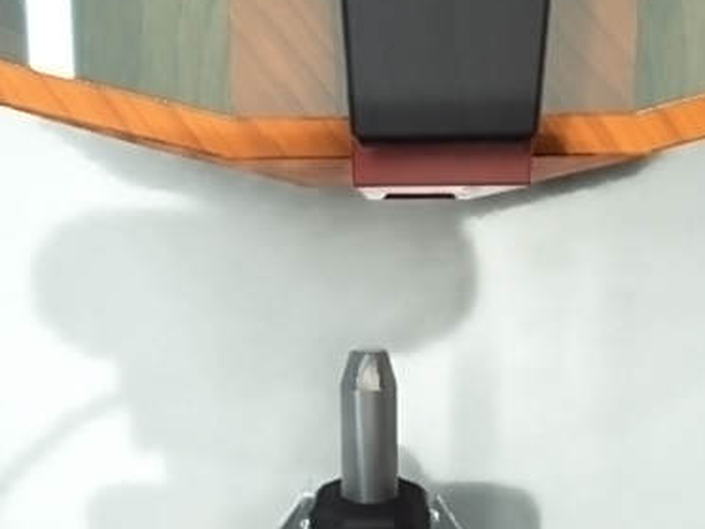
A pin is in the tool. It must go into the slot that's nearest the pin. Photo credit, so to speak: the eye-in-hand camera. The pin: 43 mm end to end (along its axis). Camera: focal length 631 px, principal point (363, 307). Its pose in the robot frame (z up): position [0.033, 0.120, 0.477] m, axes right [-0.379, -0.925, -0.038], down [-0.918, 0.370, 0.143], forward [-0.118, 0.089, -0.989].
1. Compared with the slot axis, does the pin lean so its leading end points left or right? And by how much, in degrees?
0°
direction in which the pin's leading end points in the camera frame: [-0.01, -0.99, -0.12]
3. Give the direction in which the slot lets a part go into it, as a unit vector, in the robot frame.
[0.93, -0.36, 0.00]
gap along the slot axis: 21.1 mm
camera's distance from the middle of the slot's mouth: 8.5 cm
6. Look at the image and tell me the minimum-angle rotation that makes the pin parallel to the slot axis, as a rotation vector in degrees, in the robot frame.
[-1, -2, 0]
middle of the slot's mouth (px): (423, 195)
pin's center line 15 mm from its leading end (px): (369, 451)
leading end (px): (368, 348)
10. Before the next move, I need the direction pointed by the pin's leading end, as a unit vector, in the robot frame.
[0.93, -0.37, -0.03]
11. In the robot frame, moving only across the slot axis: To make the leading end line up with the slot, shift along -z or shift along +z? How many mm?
Hard to tell from this view: probably between 8.0 mm -z and 9.0 mm +z. I'd look again from closer, or from another side.
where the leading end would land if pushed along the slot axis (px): (366, 196)
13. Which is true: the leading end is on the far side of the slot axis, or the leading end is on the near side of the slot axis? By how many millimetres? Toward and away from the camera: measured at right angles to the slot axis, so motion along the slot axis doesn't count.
Hard to tell from this view: somewhere between 13.0 mm to the near side and 7.0 mm to the far side. A closer look or another angle would help.
